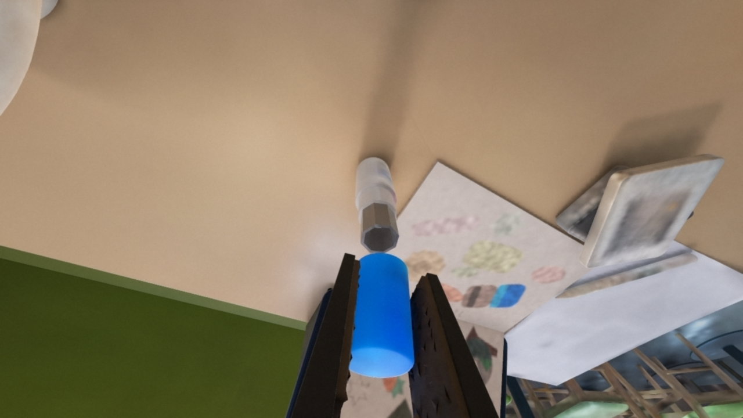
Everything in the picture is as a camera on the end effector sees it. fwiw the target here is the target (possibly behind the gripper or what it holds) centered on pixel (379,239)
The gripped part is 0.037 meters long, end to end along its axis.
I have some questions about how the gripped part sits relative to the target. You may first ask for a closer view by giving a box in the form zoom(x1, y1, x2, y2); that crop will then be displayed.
zoom(260, 180, 460, 380)
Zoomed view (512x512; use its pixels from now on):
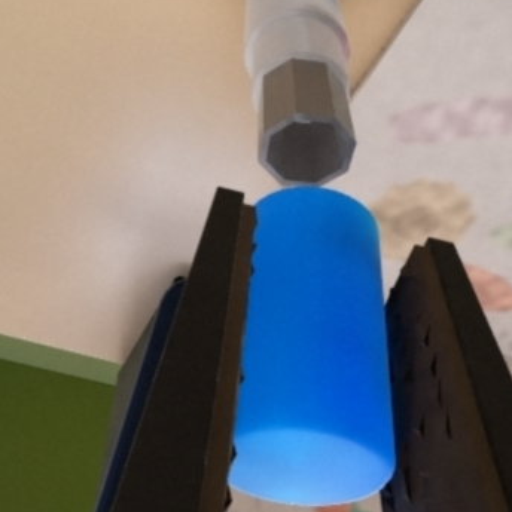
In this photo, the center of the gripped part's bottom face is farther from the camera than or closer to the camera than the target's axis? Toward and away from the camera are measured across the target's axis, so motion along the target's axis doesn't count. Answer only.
Farther
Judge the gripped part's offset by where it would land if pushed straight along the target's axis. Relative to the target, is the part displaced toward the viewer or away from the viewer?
Away from the viewer
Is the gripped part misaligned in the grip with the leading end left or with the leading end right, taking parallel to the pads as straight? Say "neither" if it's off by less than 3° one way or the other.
neither
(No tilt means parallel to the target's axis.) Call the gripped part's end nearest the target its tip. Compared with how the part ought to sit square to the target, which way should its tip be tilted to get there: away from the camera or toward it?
Away from the camera
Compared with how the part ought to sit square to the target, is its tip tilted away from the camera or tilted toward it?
Toward it
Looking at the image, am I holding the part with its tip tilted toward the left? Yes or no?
No
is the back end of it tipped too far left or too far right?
left
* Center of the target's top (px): (306, 152)
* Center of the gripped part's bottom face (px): (310, 233)
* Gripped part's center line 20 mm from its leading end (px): (305, 340)
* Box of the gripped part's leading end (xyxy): [242, 185, 378, 275]
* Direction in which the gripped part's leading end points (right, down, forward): [0.07, -0.57, 0.82]
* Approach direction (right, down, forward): [-0.04, -0.54, 0.84]
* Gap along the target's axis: 0.013 m
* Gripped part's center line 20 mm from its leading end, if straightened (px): (319, 337)
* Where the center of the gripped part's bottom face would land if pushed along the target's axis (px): (305, 181)
